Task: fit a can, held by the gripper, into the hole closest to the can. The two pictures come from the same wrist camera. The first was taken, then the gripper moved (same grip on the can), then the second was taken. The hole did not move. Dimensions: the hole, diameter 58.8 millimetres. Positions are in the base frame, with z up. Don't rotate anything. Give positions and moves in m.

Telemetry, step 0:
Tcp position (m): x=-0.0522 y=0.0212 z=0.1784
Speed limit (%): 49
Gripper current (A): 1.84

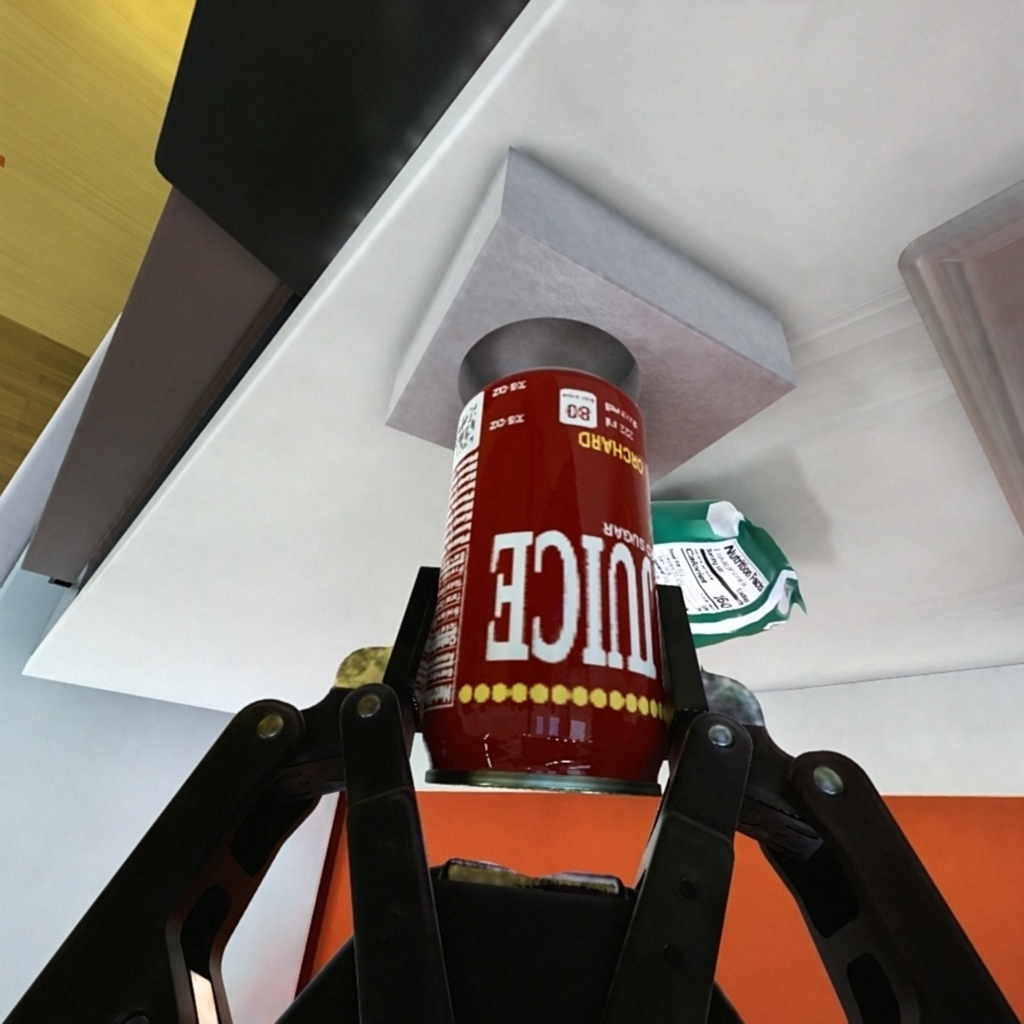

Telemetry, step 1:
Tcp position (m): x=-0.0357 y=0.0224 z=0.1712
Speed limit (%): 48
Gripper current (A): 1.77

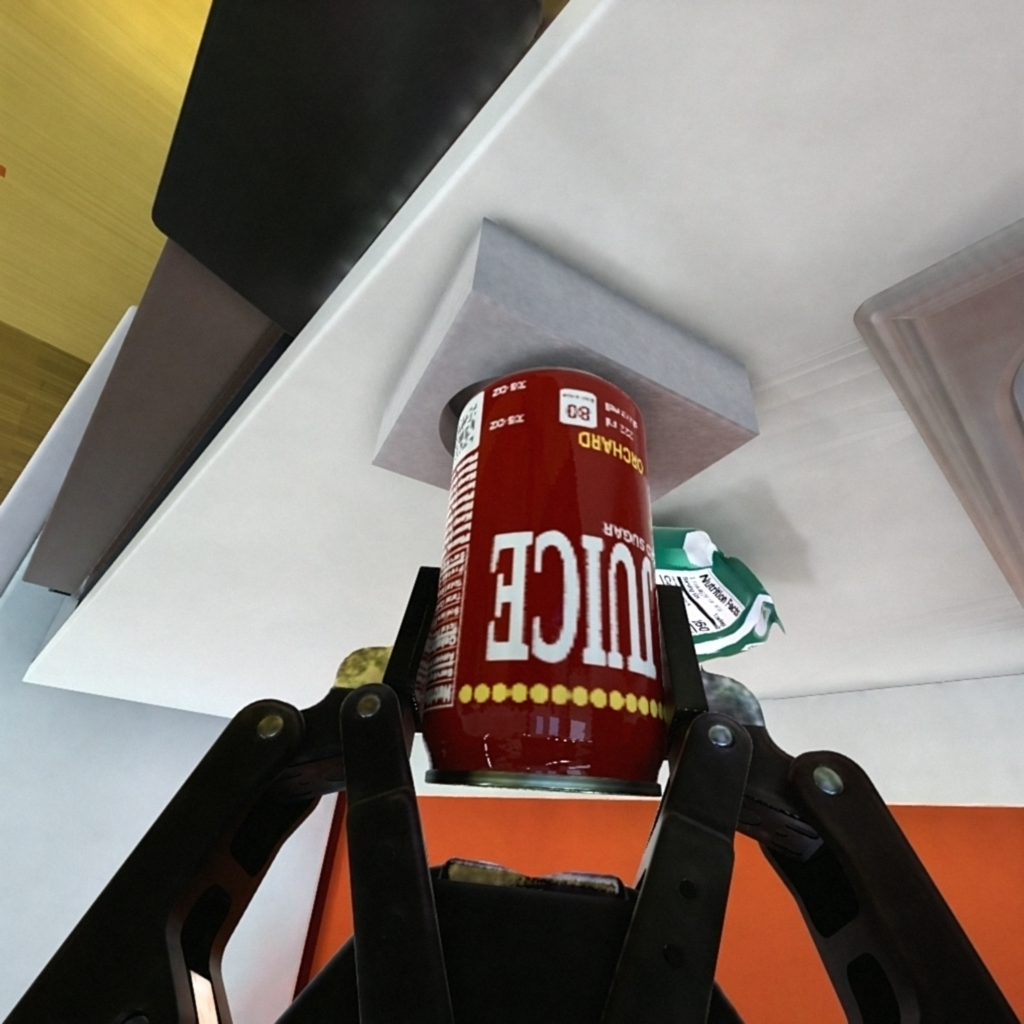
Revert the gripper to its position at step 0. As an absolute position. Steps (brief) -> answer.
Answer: Now at x=-0.0357 y=0.0224 z=0.1712
Move by x=-0.0165 y=-0.0012 z=0.0072
x: -0.0357 - 0.0165 = -0.0522
y: 0.0224 - 0.0012 = 0.0212
z: 0.1712 + 0.0072 = 0.1784
=> x=-0.0522 y=0.0212 z=0.1784
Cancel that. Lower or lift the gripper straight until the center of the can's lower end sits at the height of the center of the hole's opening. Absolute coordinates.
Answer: x=-0.0357 y=0.0224 z=0.1681
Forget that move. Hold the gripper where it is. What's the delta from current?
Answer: x=0.0000 y=0.0000 z=0.0000
